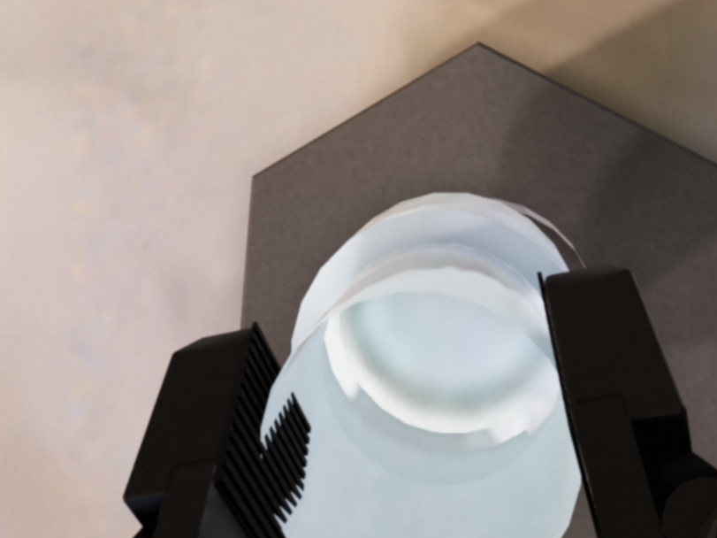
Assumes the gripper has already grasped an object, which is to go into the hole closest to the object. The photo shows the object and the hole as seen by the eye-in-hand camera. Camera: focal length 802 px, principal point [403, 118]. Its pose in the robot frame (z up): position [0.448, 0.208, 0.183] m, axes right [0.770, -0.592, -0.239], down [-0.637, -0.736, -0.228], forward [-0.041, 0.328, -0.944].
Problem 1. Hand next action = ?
Swing the object's back end 5.9 deg left and 15.6 deg up in the image, pivoting on its leading end. Then push it straight in.
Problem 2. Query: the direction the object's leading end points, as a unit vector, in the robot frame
[0.08, 0.28, -0.96]
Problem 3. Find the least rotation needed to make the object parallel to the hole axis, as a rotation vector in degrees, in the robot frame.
[-16, 5, 0]
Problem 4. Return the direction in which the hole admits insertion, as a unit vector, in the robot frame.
[0.00, 0.00, -1.00]
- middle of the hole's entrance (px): [474, 319]
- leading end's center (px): [450, 319]
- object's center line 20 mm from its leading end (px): [438, 366]
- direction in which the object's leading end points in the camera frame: [0.13, -0.04, 0.99]
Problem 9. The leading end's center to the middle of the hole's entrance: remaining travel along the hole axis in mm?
Unclear when looking along the axis: probably 20 to 36 mm. A look from the side would help.
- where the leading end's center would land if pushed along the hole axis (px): [475, 318]
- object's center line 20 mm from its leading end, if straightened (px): [420, 320]
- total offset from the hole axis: 0.3 mm
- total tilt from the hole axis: 16.8 deg
